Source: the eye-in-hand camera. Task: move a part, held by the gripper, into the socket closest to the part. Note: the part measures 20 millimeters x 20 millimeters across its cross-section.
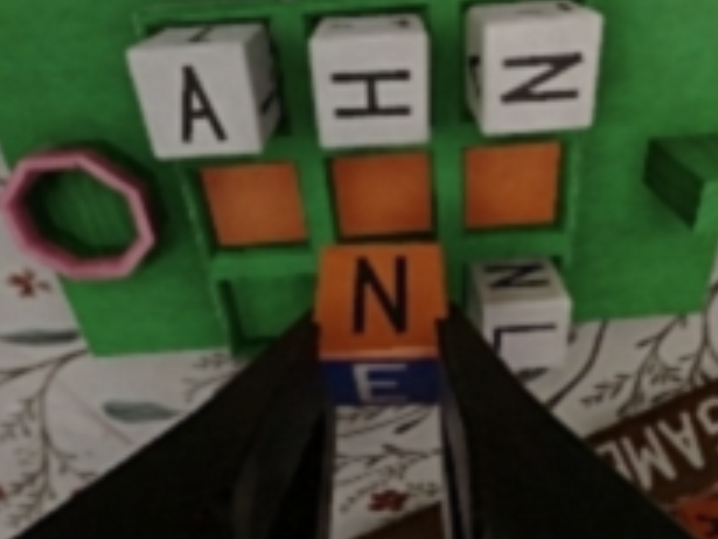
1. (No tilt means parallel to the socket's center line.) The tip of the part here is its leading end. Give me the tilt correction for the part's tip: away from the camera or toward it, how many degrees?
Away from the camera, 21°
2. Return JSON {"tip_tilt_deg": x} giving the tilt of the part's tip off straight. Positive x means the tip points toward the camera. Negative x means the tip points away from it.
{"tip_tilt_deg": 21}
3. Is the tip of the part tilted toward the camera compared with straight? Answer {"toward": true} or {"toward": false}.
{"toward": true}
